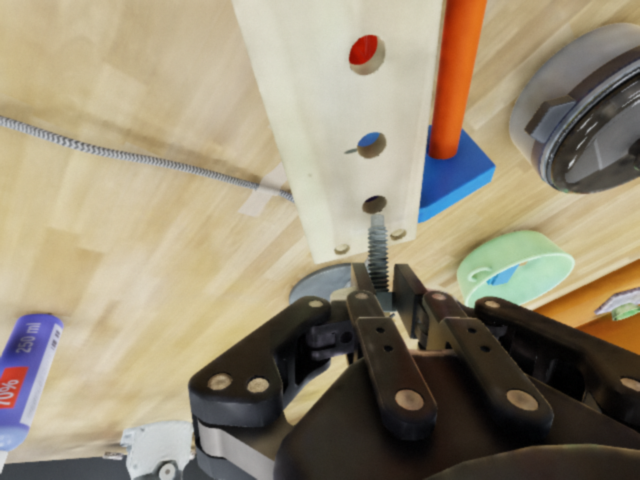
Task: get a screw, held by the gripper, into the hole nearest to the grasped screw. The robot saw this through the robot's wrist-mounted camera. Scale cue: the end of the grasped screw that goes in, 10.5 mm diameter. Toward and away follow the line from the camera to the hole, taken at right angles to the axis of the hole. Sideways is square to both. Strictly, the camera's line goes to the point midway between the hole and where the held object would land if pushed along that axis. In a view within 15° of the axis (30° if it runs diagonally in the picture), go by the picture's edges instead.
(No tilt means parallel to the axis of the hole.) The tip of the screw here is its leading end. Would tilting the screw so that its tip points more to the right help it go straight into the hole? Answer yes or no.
no
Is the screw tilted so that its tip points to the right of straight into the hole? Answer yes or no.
yes
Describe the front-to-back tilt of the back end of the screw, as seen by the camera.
Leaning away from the camera
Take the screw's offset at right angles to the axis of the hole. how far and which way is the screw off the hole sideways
1 mm left
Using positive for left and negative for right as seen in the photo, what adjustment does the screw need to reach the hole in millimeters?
-1 mm
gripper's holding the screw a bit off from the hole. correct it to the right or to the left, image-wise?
to the right
